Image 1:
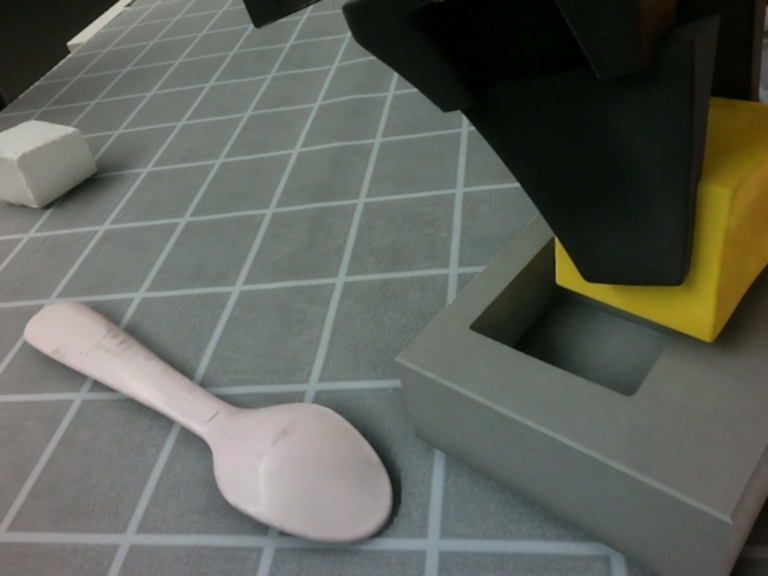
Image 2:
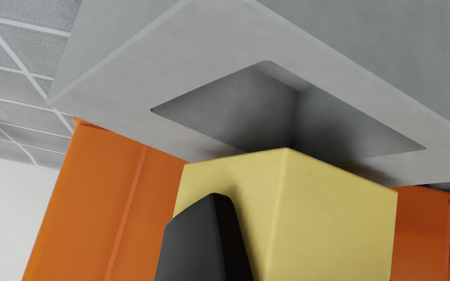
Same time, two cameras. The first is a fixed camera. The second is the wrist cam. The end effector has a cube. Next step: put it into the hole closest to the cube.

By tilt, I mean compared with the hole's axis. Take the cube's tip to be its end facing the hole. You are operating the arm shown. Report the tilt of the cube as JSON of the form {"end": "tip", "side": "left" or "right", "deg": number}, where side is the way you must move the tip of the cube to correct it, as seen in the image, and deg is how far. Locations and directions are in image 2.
{"end": "tip", "side": "right", "deg": 3}

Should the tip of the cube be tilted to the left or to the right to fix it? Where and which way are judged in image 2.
The tip should be tilted to the right.

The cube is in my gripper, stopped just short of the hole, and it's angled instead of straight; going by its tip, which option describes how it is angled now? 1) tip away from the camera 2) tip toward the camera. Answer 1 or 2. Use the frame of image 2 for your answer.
2

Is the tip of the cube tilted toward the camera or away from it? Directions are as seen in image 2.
toward

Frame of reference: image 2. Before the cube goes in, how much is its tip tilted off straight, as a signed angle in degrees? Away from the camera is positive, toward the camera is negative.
-3°

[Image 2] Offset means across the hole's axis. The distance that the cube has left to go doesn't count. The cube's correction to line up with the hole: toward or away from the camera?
Toward

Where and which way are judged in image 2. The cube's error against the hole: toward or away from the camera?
Away

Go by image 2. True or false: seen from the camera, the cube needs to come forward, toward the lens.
True

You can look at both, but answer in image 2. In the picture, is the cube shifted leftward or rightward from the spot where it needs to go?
It's shifted rightward.

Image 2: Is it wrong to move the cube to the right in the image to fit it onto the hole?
Yes

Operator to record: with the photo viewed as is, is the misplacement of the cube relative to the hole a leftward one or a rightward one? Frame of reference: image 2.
Rightward
